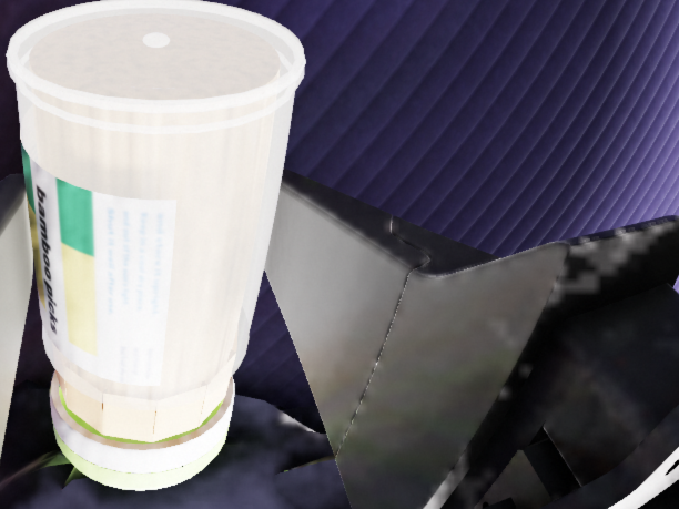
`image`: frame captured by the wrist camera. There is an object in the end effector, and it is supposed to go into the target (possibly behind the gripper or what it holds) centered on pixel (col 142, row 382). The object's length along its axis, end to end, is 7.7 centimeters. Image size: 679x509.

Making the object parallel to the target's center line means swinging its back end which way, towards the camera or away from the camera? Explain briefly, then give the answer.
If it were straight, the object would be seen about 49° from end-on
It's seen about 37° from end-on
Its back end leans 49 - 37 = 12° towards the camera, so its leading end points away from the camera
=> away
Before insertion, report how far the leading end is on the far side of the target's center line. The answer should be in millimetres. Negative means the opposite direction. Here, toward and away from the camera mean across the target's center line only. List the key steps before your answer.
Leading end at (143, 368), target at (142, 382)
Gap along the axis ≈ 9.4 mm
Pushed straight in, it lands at (142, 397)
Its miss has a component of 14.8 px towards the camera
Scale that way ≈ 2.79 px/mm
Offset = 14.8 / 2.79 = 5.3 mm
=> -5.3
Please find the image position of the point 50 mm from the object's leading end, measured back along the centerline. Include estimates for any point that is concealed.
(152, 187)
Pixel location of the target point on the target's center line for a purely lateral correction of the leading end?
(143, 353)
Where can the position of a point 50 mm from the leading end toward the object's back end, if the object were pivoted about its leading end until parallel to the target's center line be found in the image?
(145, 161)
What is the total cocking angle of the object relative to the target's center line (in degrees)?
12°
